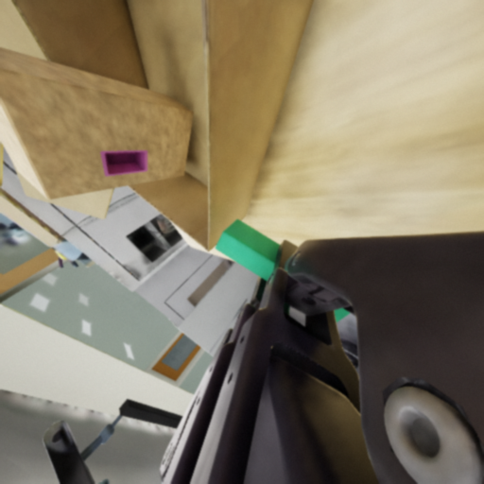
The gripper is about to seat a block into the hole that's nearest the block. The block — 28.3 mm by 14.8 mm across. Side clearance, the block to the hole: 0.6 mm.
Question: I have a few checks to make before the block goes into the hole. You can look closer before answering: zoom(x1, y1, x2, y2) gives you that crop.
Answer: zoom(40, 70, 310, 340)
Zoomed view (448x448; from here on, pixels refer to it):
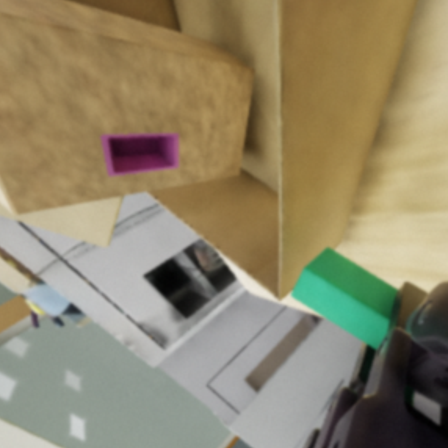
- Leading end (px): (309, 269)
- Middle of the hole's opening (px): (145, 153)
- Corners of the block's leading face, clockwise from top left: (303, 266), (327, 245), (314, 270), (289, 296)
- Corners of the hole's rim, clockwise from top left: (107, 137), (174, 135), (174, 166), (113, 173)
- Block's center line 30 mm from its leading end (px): (370, 306)
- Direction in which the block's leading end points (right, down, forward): [-0.85, -0.53, 0.03]
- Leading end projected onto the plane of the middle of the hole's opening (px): (151, 147)
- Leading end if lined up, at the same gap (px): (303, 276)
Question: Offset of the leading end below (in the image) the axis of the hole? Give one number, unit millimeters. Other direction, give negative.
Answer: -4.2
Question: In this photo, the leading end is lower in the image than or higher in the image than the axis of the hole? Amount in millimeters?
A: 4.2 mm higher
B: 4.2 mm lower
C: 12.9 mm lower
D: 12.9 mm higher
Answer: A
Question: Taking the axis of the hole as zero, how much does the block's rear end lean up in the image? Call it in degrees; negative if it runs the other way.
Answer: 6
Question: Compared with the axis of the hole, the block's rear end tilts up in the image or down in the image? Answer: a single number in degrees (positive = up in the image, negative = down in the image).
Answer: 6
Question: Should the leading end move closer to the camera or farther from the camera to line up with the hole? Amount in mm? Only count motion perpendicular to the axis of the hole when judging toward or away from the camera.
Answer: Closer, 0.2 mm
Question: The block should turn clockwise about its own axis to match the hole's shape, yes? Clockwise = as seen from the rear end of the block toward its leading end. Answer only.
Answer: No
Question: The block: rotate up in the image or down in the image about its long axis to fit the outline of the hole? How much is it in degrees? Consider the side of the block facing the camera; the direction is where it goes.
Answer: Down, 11°
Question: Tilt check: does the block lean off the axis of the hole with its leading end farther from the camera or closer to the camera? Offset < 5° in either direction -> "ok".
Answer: Closer
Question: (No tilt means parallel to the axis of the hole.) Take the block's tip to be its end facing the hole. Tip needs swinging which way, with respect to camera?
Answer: Away from the camera.
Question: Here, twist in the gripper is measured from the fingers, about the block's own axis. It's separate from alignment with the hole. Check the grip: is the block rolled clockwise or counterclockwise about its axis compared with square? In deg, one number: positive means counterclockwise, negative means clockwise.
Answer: -3
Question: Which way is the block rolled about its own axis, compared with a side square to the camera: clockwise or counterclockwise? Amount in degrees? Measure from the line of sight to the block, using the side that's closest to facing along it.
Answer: Counterclockwise, 29°
